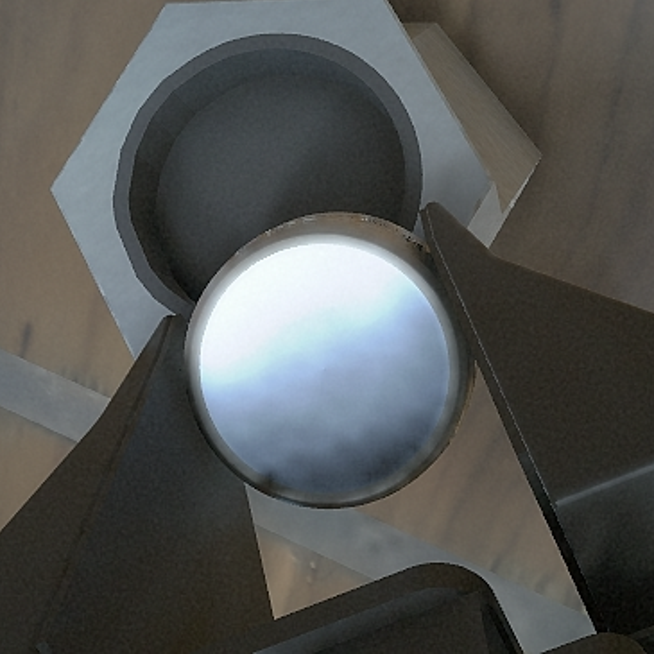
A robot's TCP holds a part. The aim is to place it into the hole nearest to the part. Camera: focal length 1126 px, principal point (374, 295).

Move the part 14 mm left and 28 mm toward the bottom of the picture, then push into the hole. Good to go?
No. That move goes the wrong way. Swing the part's tail end 4° left and 14° toward the top of the picture, pivoting on its leading end. Shift the part 14 mm left and 28 mm toward the top of the picture. Then push it straight in.
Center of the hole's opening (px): (264, 183)
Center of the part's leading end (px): (338, 350)
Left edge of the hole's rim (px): (128, 189)
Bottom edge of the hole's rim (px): (262, 325)
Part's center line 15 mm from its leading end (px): (325, 366)
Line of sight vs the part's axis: 10°
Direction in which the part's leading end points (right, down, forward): [0.09, -0.09, 0.99]
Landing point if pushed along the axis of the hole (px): (348, 356)
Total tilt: 15°
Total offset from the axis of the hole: 31 mm
